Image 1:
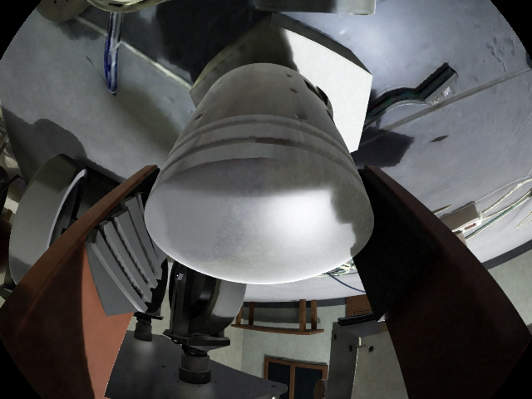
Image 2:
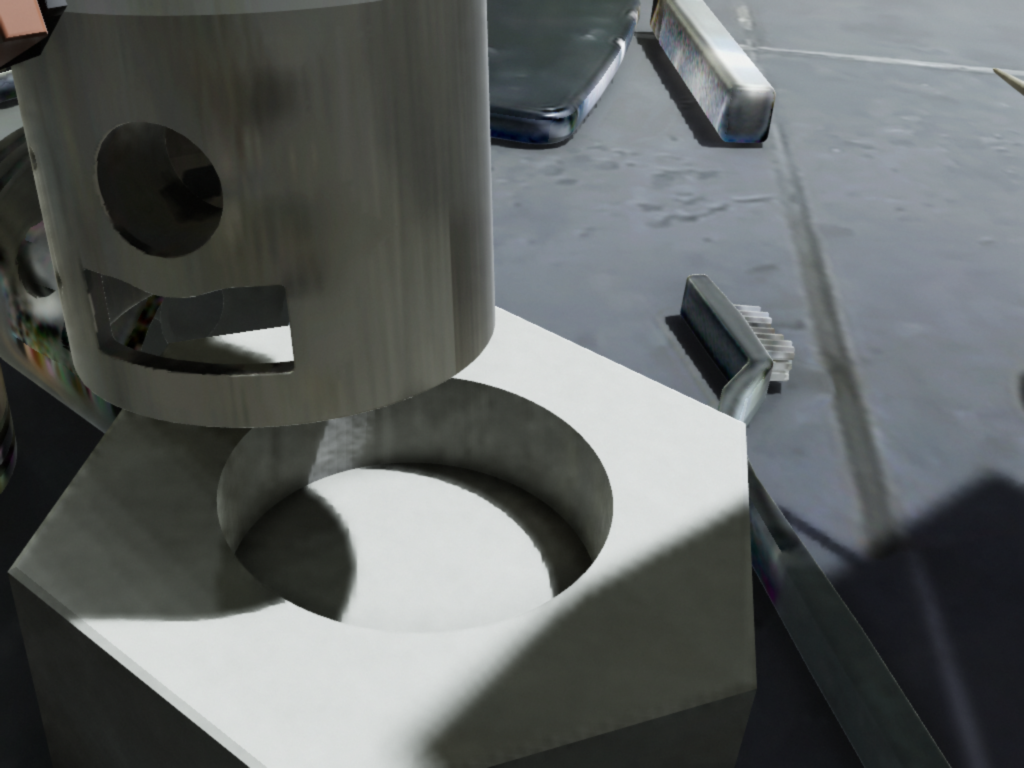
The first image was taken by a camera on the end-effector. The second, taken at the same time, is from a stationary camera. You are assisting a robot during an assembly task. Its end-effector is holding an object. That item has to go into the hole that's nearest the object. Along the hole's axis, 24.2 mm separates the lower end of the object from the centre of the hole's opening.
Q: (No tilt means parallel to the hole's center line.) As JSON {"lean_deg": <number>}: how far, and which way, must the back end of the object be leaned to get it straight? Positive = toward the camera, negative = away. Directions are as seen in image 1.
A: {"lean_deg": -9}

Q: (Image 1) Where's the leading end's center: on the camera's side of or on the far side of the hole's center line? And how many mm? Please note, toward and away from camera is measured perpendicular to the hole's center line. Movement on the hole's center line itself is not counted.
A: Camera's side, 16 mm

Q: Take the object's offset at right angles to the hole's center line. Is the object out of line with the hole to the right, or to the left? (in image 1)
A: left

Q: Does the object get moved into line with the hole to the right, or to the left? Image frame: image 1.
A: right

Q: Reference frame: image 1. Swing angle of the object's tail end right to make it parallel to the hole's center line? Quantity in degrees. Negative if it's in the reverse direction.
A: -2

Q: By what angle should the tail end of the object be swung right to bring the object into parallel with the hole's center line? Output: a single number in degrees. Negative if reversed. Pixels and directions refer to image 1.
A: -2

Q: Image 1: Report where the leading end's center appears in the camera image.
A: [263, 124]

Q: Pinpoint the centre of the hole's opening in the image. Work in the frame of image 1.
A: [284, 120]

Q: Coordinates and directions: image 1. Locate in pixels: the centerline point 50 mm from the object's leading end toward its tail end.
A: [259, 216]

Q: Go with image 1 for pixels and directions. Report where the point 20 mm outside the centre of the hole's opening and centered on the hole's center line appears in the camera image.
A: [285, 143]

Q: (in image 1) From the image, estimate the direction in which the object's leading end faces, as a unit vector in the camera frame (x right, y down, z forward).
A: [0.01, -0.77, 0.64]

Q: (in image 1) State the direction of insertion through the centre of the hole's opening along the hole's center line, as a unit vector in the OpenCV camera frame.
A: [0.03, -0.86, 0.51]

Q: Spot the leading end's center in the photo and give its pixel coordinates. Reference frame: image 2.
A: [289, 327]

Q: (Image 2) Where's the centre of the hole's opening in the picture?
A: [418, 486]

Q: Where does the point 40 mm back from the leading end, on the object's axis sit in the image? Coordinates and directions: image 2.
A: [255, 30]

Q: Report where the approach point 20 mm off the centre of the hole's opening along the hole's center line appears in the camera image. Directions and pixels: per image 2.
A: [422, 375]

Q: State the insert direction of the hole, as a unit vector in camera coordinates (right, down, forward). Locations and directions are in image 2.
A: [-0.07, 0.82, 0.57]

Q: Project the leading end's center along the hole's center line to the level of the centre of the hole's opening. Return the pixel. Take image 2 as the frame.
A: [295, 463]

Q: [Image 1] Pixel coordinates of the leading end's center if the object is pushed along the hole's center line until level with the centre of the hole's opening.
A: [265, 97]
